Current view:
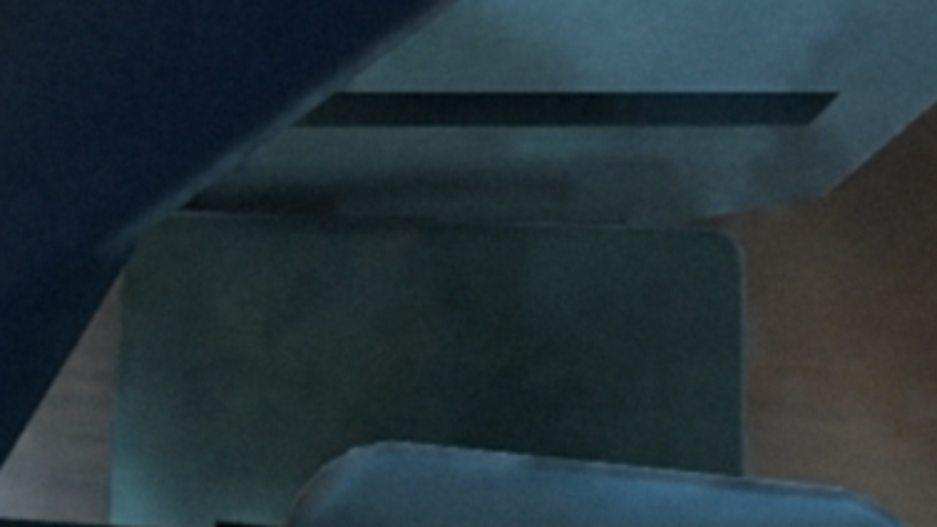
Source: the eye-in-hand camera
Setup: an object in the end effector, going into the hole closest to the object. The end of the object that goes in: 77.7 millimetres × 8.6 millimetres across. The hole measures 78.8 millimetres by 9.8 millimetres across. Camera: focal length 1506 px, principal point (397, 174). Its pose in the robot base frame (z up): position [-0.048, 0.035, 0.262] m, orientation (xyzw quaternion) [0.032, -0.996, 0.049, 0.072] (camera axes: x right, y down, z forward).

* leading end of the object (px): (432, 220)
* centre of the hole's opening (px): (498, 109)
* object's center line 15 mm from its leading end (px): (429, 339)
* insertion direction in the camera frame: [-0.07, -0.93, 0.35]
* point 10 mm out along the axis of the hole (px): (507, 192)
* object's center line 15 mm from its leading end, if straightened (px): (442, 335)
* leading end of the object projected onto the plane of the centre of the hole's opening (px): (430, 187)
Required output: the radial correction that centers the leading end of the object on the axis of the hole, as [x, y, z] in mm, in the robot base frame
[-3.5, -7.0, 23.7]
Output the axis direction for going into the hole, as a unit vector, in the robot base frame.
[0.09, -0.96, -0.27]
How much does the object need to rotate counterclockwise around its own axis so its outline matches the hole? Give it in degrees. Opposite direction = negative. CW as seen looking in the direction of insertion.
-10
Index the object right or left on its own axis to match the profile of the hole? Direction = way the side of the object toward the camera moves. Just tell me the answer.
right
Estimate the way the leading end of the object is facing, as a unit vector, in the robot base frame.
[0.02, -1.00, -0.06]
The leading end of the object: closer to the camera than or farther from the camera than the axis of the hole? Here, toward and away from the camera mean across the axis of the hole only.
farther
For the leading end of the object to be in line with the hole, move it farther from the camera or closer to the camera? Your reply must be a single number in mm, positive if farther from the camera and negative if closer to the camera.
-23
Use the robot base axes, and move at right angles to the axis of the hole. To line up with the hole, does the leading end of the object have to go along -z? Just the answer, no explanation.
no
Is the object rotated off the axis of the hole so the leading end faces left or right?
right
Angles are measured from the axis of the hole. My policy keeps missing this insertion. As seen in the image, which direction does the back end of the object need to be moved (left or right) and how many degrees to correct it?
Right, 6 degrees
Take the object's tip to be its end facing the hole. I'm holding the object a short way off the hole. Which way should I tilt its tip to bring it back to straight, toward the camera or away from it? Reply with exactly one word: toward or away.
away
